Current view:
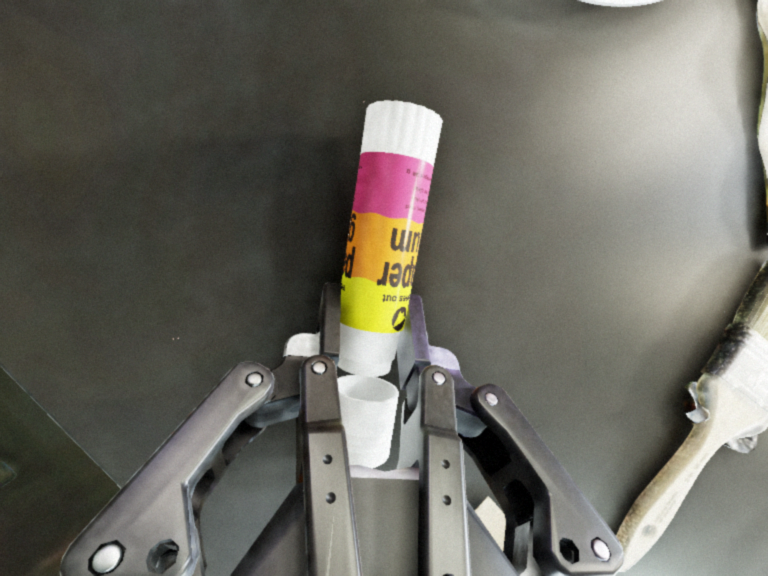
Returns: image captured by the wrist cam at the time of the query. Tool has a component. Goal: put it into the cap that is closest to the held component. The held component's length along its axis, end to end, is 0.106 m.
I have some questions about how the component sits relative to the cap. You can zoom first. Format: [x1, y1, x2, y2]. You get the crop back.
[170, 170, 470, 470]
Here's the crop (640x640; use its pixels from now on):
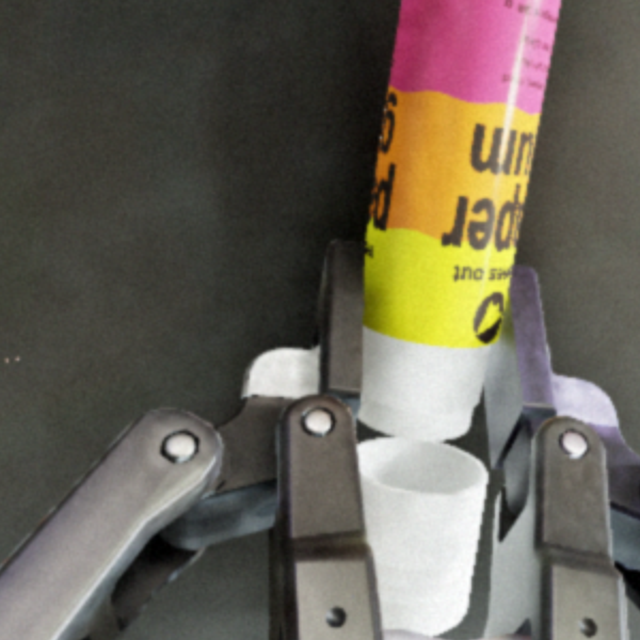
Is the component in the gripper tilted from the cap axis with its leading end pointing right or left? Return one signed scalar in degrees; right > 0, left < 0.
-1
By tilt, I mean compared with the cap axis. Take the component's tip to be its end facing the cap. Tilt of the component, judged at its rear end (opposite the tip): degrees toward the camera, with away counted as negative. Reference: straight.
3°
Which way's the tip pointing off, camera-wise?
Away from the camera.
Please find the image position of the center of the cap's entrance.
[417, 463]
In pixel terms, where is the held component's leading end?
[411, 417]
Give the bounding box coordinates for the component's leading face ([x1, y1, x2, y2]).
[353, 394, 469, 443]
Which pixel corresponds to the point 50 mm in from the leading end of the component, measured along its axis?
[450, 182]
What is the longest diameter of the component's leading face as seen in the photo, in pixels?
117 px
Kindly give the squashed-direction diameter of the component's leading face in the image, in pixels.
45 px
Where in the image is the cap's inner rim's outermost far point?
[420, 440]
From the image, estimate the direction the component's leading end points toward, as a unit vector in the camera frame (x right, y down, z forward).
[-0.17, 0.97, 0.16]
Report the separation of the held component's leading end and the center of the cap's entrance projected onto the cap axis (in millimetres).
9.9 mm
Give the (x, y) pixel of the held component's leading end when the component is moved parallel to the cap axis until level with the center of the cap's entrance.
[405, 462]
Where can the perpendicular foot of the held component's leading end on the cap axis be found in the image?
[423, 418]
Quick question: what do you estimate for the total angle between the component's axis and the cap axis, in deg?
4°
